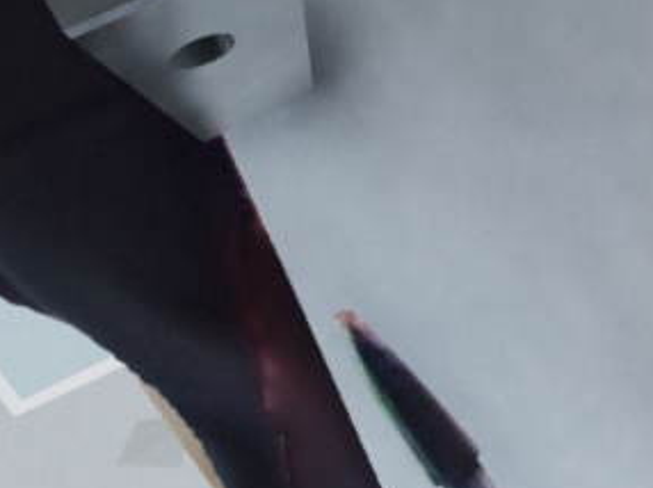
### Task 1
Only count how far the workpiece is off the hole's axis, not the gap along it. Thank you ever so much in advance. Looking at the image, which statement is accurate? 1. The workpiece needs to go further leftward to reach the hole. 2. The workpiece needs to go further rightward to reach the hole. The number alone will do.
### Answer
1

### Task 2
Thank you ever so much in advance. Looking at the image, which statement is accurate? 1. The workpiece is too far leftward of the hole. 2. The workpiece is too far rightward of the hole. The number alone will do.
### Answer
2

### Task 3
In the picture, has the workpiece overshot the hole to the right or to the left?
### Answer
It has overshot to the right.

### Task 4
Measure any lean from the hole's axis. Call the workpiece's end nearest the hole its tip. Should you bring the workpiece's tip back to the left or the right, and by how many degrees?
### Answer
The right, 12°

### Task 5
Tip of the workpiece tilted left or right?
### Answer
Left

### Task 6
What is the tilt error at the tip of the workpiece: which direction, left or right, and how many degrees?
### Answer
Left, 12°

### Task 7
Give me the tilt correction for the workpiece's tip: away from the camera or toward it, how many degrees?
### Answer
Toward the camera, 5°

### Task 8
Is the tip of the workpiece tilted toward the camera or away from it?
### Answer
away

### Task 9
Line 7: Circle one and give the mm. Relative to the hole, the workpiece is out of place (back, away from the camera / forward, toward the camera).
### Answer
Back, away from the camera, 1.7 mm
